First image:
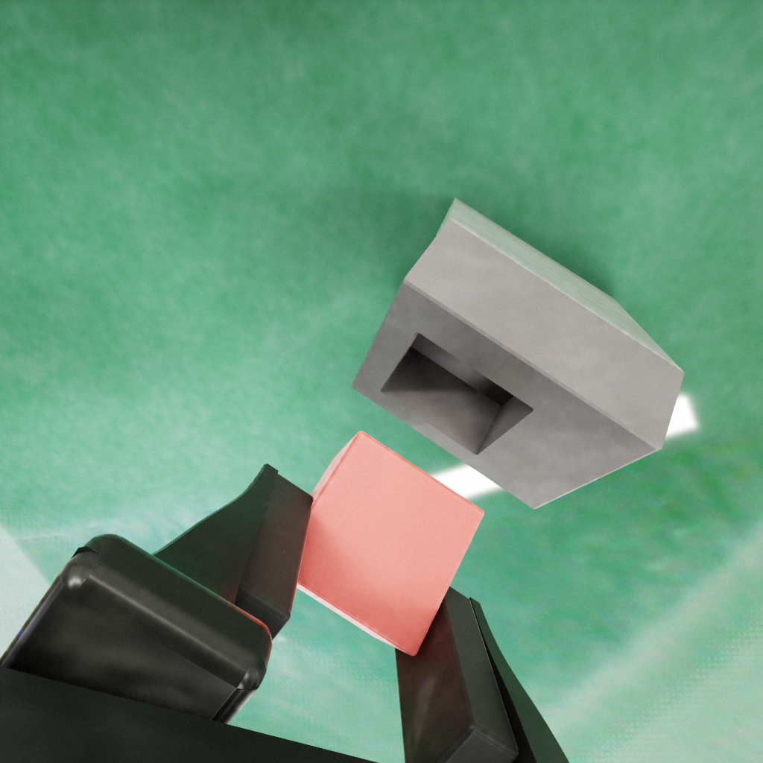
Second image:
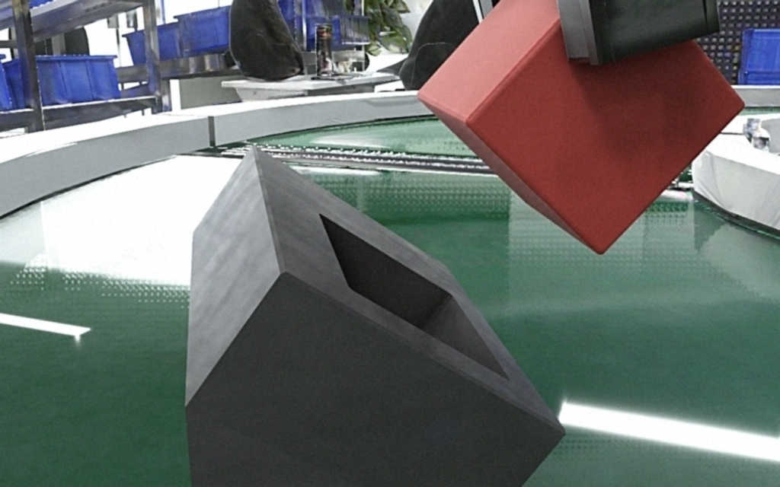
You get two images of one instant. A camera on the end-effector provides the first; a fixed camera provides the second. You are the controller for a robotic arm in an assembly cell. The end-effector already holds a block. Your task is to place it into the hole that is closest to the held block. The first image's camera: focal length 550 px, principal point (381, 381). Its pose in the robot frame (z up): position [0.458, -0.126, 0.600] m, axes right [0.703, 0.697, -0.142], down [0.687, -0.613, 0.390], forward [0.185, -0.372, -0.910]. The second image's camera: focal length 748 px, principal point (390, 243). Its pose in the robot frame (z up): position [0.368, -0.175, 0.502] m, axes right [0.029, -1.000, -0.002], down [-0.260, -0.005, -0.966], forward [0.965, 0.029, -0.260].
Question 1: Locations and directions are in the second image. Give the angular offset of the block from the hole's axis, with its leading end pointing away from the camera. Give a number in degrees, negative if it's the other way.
-5
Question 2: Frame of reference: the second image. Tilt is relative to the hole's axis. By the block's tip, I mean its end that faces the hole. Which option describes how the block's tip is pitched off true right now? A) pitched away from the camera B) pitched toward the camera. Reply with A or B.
B
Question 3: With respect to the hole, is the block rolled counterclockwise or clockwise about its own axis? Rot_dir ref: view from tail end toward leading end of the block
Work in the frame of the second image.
clockwise
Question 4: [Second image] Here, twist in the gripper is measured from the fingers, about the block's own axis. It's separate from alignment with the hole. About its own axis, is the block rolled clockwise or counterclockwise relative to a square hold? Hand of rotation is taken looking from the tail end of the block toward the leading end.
counterclockwise
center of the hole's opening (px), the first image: (449, 399)
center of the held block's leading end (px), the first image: (402, 480)
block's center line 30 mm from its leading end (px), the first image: (342, 586)
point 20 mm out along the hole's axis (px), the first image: (417, 453)
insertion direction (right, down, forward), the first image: [0.49, -0.71, 0.51]
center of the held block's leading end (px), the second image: (501, 170)
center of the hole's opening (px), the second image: (408, 291)
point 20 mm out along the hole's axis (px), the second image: (471, 209)
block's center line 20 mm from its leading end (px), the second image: (576, 90)
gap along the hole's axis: 29 mm
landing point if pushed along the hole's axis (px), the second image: (409, 291)
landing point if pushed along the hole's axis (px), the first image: (450, 400)
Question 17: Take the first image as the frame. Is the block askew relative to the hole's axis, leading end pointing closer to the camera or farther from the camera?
closer
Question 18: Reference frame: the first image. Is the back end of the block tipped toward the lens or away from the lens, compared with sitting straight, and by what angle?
Away from the lens, 8°
